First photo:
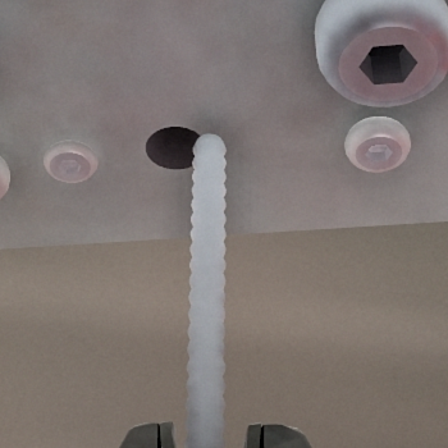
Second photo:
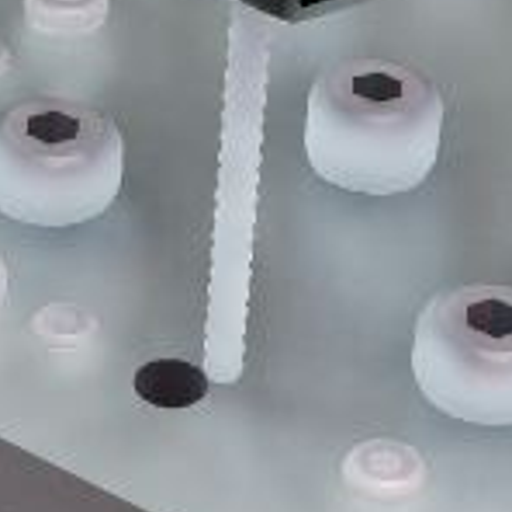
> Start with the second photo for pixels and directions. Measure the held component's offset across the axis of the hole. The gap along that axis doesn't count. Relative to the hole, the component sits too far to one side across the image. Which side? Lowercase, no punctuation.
right
